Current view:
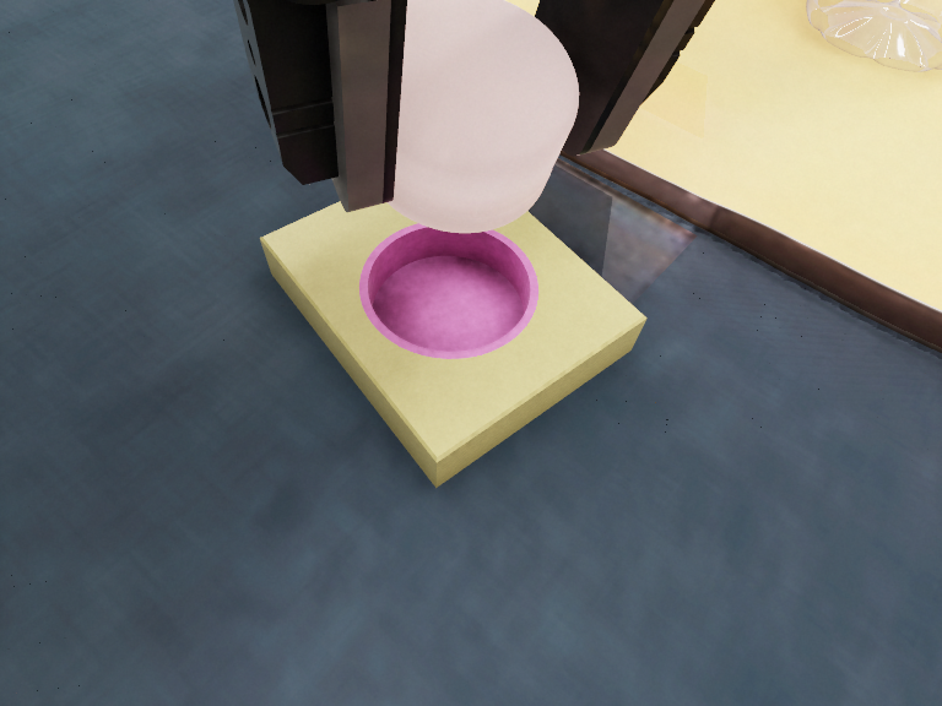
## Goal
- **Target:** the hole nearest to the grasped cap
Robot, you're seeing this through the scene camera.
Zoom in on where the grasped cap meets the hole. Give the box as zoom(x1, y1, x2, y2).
zoom(230, 0, 700, 470)
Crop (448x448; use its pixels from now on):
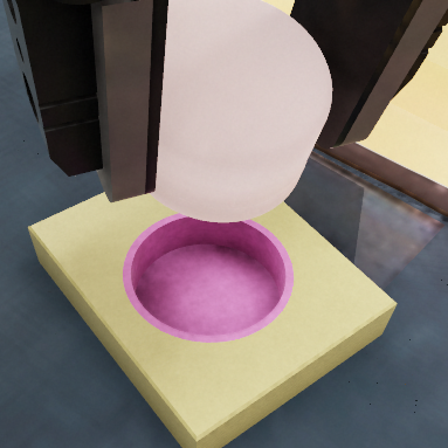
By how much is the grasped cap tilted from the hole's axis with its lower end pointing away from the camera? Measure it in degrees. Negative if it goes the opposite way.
+14
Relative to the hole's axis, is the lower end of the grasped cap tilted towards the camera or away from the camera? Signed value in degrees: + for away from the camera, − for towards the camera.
+14
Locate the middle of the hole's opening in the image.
[208, 270]
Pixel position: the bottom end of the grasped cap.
[214, 141]
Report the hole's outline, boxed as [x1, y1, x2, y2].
[131, 215, 285, 334]
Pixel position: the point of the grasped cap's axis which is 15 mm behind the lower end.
[229, 78]
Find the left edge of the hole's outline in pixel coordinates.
[131, 267]
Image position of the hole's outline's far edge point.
[211, 215]
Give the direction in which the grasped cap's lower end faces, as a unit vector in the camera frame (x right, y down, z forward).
[-0.17, 0.32, 0.93]
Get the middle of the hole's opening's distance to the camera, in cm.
13.1 cm
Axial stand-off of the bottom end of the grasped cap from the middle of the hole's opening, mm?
34.5 mm
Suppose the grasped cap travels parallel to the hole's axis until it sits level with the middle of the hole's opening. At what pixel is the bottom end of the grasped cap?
[209, 269]
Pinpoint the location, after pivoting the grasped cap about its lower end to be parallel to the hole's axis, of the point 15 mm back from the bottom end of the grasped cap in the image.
[218, 60]
